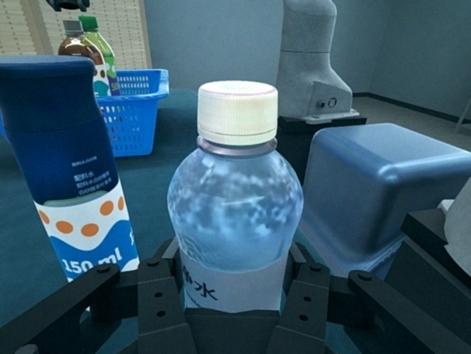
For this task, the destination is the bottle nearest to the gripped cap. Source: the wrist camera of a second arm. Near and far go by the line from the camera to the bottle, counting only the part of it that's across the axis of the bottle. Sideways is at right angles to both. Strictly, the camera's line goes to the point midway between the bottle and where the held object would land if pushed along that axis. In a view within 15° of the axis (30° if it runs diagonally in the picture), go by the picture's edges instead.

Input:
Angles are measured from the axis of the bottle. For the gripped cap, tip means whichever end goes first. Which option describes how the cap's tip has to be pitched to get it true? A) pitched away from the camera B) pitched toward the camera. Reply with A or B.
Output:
A
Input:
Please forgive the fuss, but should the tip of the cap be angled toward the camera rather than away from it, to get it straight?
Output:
No
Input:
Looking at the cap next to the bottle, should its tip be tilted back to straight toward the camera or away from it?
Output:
Its tip should be tilted back away from the camera.
